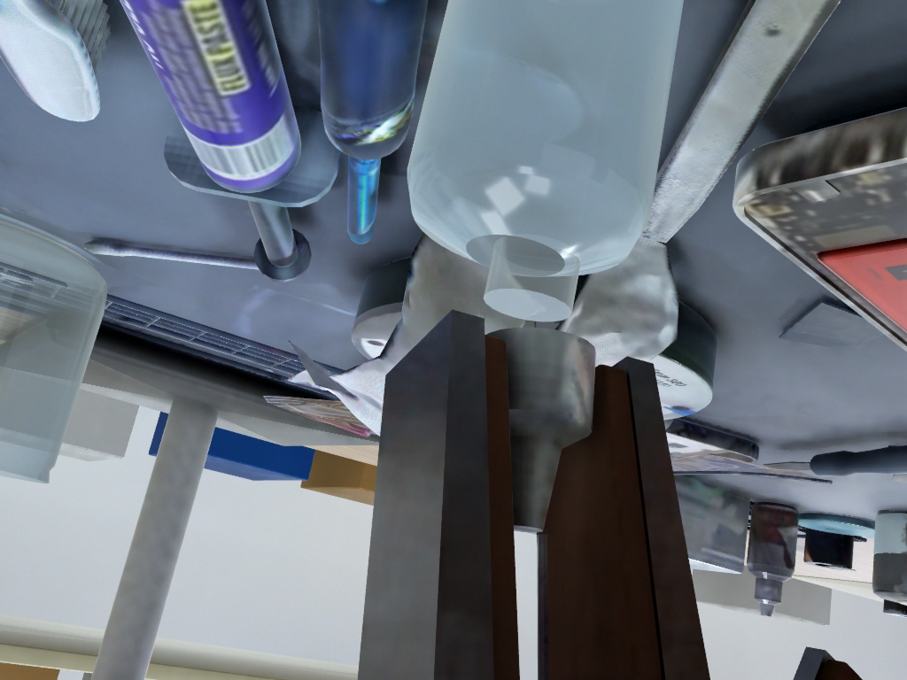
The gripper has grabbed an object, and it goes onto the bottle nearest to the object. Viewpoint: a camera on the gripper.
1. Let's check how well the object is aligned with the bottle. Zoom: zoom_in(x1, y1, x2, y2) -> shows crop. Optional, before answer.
zoom_in(290, 240, 730, 680)
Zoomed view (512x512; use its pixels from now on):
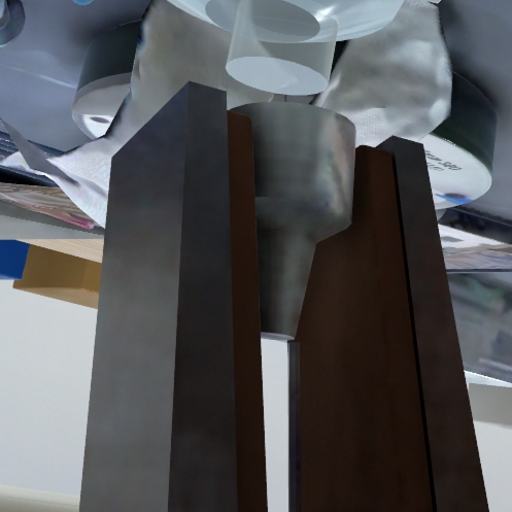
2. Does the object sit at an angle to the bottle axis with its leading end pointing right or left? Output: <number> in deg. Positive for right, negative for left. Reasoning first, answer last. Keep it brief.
Leading end at (287, 126)
20 mm back along its center line: (271, 338)
If it were straight, that would be at (251, 337)
The difference has a component of 19.5 px right
At about 11.28 px/mm, that's 19.5 / 11.28 = 1.7 mm
Its rear end leans asin(1.7 / 20) = 5° that way, so its leading end points left
Final answer: -5
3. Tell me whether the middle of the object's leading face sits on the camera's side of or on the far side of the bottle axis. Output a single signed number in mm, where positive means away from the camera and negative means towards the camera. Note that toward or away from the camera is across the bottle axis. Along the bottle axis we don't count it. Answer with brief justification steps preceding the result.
Leading end at (287, 126), bottle at (276, 77)
Gap along the axis ≈ 3.4 mm
Pushed straight on, it lands at (293, 93)
Its miss has a component of 12.9 px away from the camera
Scale that way ≈ 3.4 px/mm
Offset = 12.9 / 3.4 = 3.8 mm
Final answer: 3.8
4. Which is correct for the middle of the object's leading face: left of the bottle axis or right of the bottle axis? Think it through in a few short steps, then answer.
Leading end at (287, 126), bottle at (276, 77)
Gap along the axis ≈ 3.4 mm
Pushed straight on, it lands at (293, 93)
Its miss has a component of 19.2 px right
Scale that way ≈ 10.63 px/mm
Offset = 19.2 / 10.63 = 1.8 mm
Final answer: right
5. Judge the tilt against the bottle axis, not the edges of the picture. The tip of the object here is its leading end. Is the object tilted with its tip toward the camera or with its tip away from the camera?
It's tilted 4° with its tip away from the camera.
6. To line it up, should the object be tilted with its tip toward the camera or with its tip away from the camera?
Tilt it 4° with its tip toward the camera.
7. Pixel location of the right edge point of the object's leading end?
(355, 133)
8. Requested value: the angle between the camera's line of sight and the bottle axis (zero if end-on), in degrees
71°
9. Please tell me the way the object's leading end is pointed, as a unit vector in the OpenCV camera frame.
[0.11, -0.93, 0.35]
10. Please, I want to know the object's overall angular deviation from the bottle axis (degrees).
6°
